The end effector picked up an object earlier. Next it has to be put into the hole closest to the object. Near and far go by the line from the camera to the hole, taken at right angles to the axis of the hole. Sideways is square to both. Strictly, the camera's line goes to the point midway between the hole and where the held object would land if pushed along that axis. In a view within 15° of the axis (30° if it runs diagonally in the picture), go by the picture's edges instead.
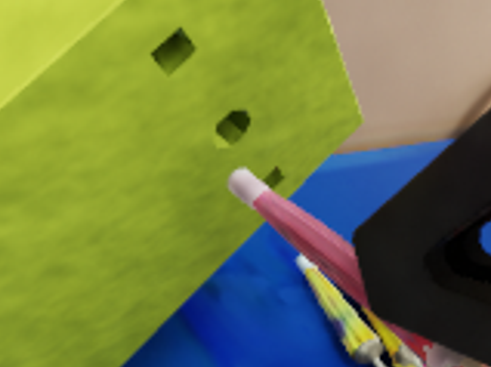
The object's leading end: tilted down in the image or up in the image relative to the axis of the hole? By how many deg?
Down, 3.2 degrees
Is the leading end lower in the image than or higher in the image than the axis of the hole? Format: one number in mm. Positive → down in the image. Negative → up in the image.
6.7
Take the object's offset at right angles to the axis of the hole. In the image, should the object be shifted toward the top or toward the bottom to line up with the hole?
Toward the top
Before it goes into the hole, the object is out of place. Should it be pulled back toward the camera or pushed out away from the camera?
Pushed out
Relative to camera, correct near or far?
Far
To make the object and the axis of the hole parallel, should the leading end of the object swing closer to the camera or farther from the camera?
Closer
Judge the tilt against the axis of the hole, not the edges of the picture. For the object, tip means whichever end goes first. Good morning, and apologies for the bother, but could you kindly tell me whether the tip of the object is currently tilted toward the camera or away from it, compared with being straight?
Away
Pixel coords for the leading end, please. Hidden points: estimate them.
(234, 177)
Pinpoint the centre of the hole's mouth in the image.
(231, 129)
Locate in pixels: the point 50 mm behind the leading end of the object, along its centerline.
(437, 339)
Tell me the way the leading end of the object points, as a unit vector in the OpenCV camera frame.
[-0.75, -0.55, 0.38]
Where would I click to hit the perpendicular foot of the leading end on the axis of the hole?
(265, 158)
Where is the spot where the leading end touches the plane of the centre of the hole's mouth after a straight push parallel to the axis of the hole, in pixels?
(200, 146)
